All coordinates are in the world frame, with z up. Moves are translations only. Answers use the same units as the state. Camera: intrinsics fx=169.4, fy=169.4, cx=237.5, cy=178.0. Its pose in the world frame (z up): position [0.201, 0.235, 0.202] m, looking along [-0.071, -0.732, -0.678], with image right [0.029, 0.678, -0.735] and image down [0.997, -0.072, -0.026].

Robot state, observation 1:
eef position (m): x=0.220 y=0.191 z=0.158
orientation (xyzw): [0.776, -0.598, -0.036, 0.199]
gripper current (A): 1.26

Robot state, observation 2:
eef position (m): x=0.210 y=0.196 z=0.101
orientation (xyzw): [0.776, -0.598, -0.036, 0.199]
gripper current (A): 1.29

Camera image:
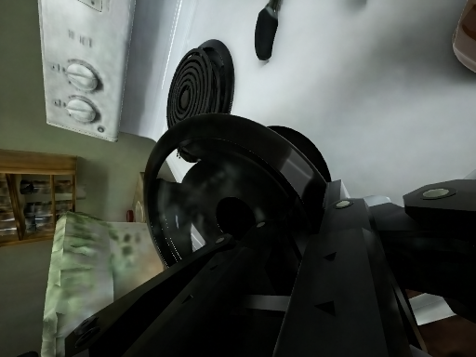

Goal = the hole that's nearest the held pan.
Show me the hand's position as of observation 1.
x=0.220 y=0.191 z=0.158
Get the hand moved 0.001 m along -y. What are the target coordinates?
x=0.210 y=0.195 z=0.101
